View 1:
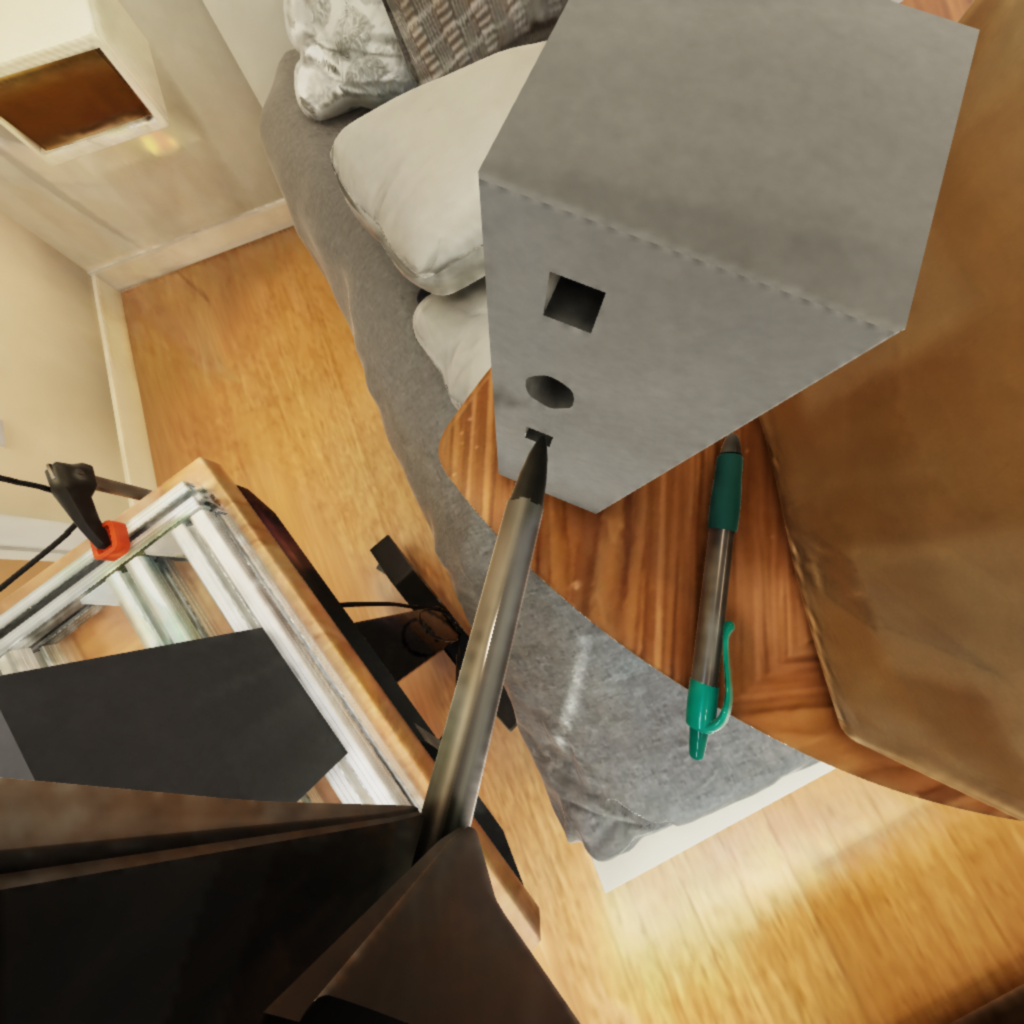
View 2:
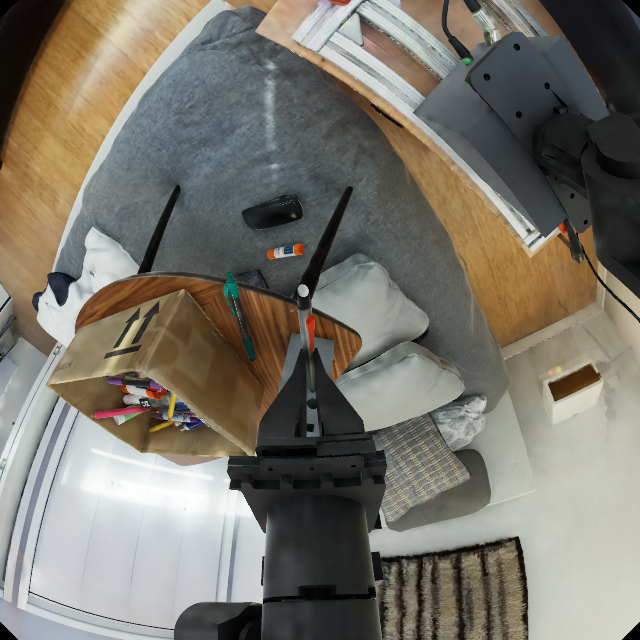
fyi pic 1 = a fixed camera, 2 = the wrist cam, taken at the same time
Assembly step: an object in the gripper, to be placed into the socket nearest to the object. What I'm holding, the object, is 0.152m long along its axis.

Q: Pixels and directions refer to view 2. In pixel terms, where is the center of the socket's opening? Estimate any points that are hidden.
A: (313, 403)
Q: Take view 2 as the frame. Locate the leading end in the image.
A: (312, 392)
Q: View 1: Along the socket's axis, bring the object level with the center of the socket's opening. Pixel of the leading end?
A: (553, 413)
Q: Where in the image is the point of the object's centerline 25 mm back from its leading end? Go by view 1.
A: (518, 533)
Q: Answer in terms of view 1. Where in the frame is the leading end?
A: (542, 437)
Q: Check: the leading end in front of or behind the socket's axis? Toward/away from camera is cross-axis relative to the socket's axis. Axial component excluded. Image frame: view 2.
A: behind
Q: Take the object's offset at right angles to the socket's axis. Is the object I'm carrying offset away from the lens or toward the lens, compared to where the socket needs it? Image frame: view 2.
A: It's offset away from the lens.
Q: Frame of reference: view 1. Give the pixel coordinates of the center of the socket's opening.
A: (549, 393)
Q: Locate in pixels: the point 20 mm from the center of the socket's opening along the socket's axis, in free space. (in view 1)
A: (514, 474)
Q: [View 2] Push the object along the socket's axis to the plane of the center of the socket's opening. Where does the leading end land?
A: (312, 396)
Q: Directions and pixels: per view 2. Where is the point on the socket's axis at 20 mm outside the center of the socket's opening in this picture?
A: (315, 392)
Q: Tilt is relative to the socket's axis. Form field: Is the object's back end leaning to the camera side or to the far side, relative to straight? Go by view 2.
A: The back end leans 13° to the camera side.
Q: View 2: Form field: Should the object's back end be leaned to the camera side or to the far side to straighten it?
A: The back end should be leaned 13° to the far side.
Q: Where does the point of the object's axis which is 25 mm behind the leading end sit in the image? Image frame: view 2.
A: (311, 382)
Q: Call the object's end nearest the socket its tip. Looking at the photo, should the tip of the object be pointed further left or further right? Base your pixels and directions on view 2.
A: It should be pointed further left.
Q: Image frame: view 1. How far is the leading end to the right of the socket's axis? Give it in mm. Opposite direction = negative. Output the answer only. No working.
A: 2.6
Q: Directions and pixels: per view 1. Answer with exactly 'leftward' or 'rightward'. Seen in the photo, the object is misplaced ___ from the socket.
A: rightward
